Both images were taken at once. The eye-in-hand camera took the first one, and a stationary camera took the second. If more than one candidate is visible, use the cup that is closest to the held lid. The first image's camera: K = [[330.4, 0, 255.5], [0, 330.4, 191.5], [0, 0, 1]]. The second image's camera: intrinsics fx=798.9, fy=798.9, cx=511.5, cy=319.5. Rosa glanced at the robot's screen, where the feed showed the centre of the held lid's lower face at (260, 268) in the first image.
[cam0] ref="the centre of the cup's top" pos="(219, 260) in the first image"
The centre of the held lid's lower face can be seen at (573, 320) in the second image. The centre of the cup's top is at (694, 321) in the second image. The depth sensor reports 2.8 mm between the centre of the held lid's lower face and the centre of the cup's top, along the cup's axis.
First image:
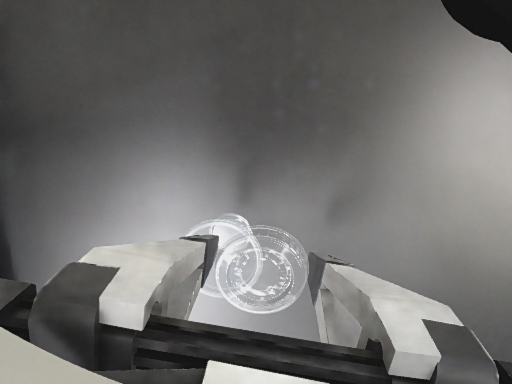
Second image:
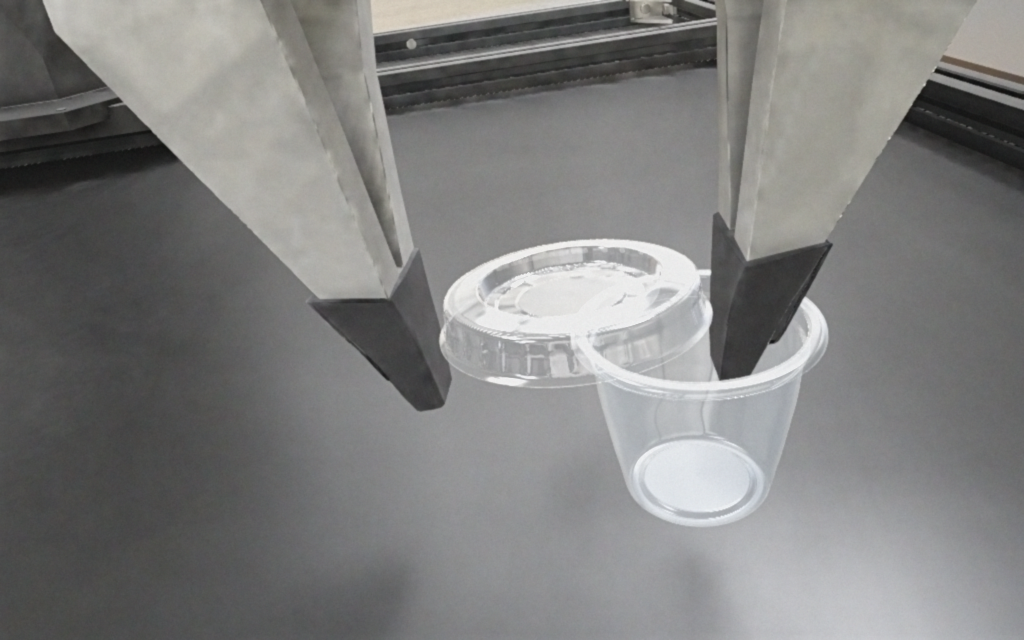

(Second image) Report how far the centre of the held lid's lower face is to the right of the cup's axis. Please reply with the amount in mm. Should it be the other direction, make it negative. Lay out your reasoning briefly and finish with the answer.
Leading end at (573, 320), cup at (694, 321)
Gap along the axis ≈ 2.8 mm
Pushed straight on, it lands at (574, 334)
Its miss has a component of 120.3 px to the left
Scale that way ≈ 5.78 px/mm
Offset = 120.3 / 5.78 = 20.8 mm
So: -20.8
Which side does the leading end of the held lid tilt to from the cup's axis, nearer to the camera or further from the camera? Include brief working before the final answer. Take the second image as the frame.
Leading end at (573, 320)
10 mm back along its center line: (567, 266)
If it were straight, that would be at (568, 268)
The difference has a component of 1.9 px further from the camera
At about 2.54 px/mm, that's 1.9 / 2.54 = 0.7 mm
Its back end leans asin(0.7 / 10) = 4° that way, so its leading end points nearer to the camera
So: Nearer
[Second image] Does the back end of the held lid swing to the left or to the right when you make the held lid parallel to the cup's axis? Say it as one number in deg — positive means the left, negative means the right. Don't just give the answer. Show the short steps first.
Leading end at (573, 320)
10 mm back along its center line: (567, 266)
If it were straight, that would be at (568, 268)
The difference has a component of 1.6 px to the left
At about 5.93 px/mm, that's 1.6 / 5.93 = 0.3 mm
Its back end leans asin(0.3 / 10) = 2° that way, so its leading end points to the right
So: -2
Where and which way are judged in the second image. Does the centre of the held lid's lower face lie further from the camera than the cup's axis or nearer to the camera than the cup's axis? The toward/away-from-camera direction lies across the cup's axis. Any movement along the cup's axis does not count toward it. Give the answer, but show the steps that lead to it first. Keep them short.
The second image: leading end at (573, 320), cup at (694, 321)
The first image: leading end at (260, 268), cup at (219, 260)
Let g be the gap along the axis, d the offset away from the second image's camera, and s the offset to the right in the second image
s ≈ -20.8 mm
In the second image it looks 0.4 mm out along the axis: 0.87 g + 0.49 d + 0.04 s = 0.4
In the first image it looks -3.2 mm out along the axis: 0.48 g + 0.87 d + 0.12 s = -3.2
Solving: g = 2.7 mm, d = -2.3 mm
So: Nearer
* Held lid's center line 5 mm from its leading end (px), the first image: (260, 274)
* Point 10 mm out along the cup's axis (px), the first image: (215, 270)
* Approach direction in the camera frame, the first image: [0.07, -0.27, 0.96]
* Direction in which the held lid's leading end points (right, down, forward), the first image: [0.06, -0.34, 0.94]
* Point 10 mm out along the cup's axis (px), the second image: (693, 269)
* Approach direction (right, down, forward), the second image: [0.12, 0.87, 0.47]
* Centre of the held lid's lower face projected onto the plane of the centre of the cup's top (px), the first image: (261, 265)
